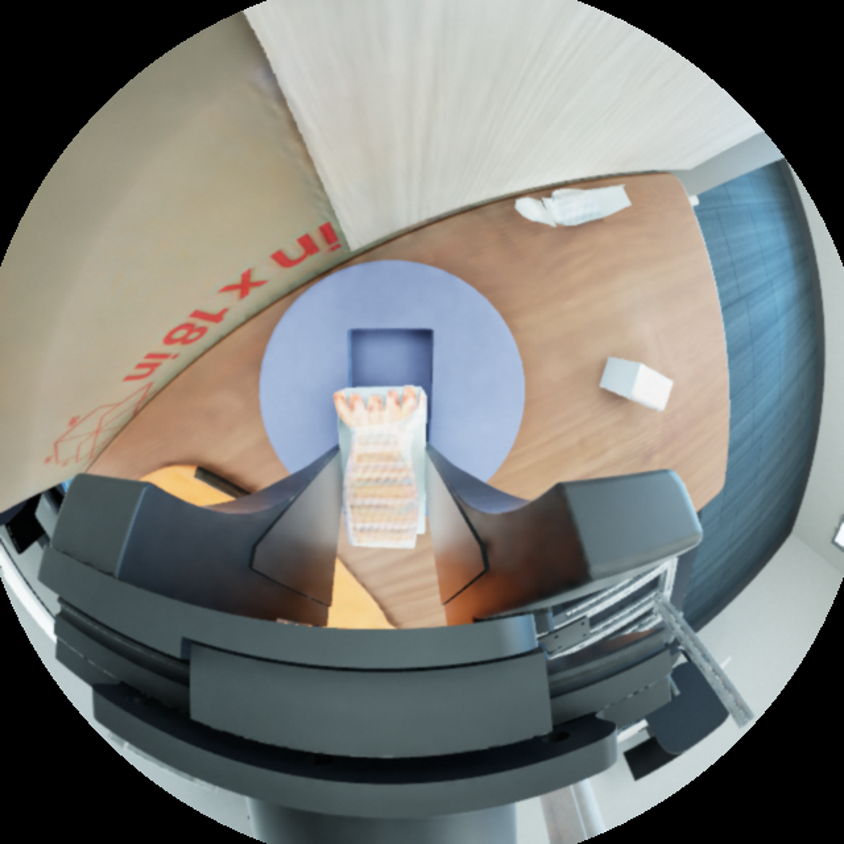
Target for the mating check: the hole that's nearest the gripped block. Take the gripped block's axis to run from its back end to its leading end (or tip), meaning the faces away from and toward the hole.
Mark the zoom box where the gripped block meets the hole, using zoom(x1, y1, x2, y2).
zoom(210, 210, 540, 540)
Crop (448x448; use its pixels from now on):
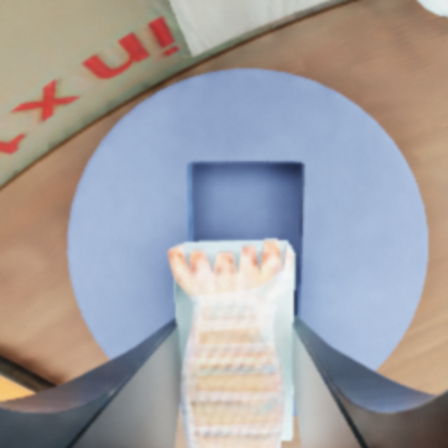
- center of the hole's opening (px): x=245, y=262
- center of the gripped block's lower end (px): x=238, y=332
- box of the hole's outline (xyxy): [187, 162, 304, 353]
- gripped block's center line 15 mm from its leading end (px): x=236, y=348
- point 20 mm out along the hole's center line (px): x=243, y=278
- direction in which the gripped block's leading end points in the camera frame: [-0.08, -0.25, 0.96]
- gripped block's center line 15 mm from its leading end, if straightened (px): x=236, y=350
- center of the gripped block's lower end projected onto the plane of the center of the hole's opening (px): x=238, y=329

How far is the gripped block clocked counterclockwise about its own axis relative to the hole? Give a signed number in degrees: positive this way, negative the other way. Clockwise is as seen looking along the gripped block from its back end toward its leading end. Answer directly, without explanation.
1

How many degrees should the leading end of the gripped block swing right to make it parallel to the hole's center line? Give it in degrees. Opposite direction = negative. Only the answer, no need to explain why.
1

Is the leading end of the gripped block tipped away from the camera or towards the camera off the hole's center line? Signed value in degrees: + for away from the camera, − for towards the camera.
3

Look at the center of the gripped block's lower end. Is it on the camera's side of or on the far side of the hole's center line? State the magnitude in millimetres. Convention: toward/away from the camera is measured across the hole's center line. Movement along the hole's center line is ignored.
25.5 mm to the far side
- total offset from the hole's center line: 25.5 mm
